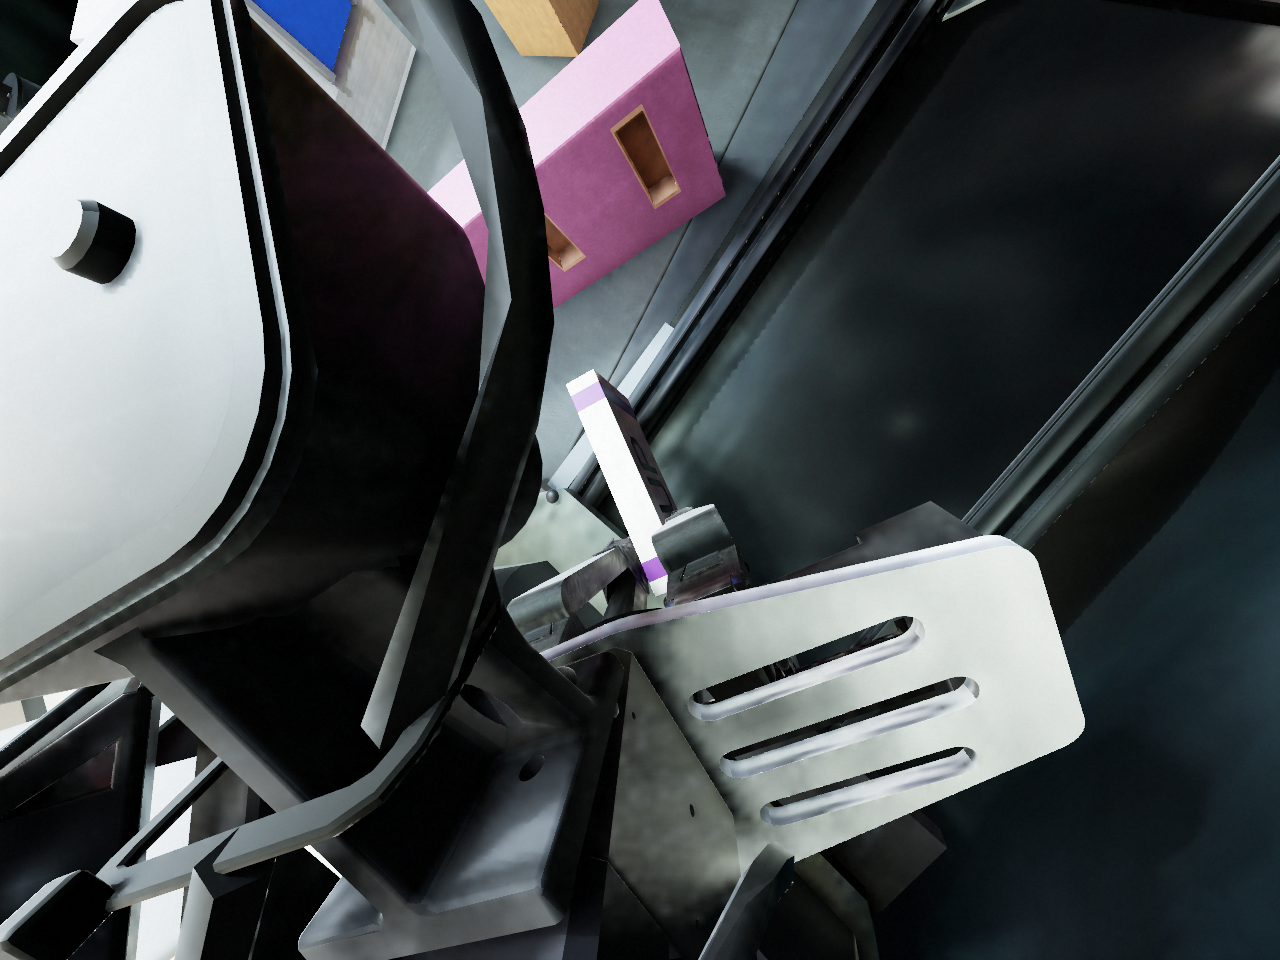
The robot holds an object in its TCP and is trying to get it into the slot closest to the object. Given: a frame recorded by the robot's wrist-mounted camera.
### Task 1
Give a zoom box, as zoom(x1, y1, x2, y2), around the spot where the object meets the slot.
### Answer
zoom(360, 0, 1000, 640)
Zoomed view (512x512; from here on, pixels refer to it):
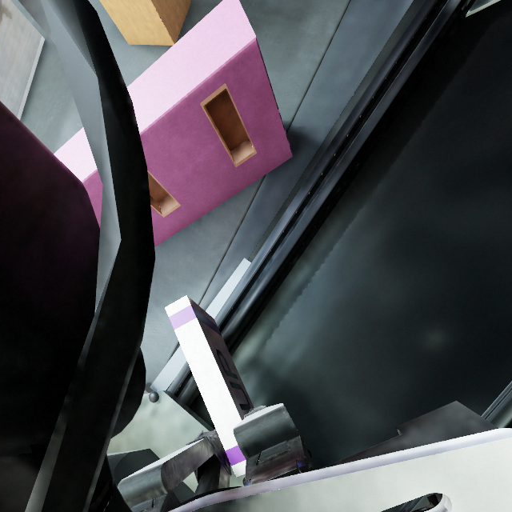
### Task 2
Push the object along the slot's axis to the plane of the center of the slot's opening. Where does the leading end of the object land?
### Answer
(147, 182)
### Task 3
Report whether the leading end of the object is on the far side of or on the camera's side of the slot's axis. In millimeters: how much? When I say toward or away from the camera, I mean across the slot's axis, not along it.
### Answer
camera's side, 7.5 mm
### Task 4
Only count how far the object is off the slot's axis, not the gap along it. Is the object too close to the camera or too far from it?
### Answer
Too close
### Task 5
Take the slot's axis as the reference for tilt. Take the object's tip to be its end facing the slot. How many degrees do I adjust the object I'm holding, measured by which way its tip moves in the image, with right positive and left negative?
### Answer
5°
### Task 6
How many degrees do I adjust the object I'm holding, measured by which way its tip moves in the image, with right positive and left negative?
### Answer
5°
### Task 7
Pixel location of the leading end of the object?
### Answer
(191, 313)
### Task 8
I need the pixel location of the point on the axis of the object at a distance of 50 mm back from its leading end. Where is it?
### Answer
(224, 388)
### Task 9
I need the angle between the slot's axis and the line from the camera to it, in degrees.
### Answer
47 degrees
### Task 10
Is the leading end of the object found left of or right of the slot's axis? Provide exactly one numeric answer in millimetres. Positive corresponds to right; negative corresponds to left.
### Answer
-0.5
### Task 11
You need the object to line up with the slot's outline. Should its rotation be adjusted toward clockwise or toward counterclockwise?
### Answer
It should be adjusted toward counterclockwise.
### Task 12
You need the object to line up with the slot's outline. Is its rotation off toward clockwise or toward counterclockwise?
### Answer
It's off toward clockwise.
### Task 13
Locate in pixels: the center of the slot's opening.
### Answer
(150, 190)
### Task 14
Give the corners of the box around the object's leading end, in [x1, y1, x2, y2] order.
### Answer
[164, 294, 214, 328]
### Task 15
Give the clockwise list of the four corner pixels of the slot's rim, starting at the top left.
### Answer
(117, 174), (136, 159), (178, 204), (162, 215)
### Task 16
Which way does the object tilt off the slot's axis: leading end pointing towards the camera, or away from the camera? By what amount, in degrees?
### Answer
towards, 1 degree
